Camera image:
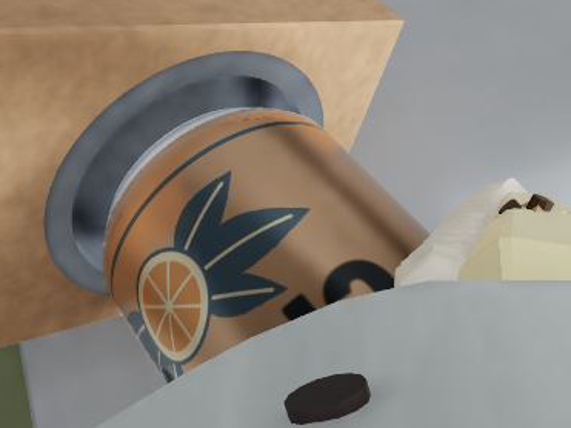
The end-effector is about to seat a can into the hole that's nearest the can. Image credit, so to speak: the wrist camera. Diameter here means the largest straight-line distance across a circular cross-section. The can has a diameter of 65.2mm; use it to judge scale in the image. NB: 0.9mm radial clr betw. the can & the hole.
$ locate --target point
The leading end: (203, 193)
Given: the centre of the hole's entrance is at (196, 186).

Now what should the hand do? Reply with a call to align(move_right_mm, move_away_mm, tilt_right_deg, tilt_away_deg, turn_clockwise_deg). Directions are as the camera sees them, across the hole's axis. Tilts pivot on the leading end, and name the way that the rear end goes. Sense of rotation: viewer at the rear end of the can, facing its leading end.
align(-0.4, 4.1, -1, -1, 0)
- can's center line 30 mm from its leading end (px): (269, 274)
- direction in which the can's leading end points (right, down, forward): [-0.57, -0.64, 0.52]
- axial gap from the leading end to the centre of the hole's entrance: 6.6 mm
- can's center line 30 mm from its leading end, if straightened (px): (266, 275)
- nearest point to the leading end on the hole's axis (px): (208, 202)
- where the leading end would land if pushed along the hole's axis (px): (191, 177)
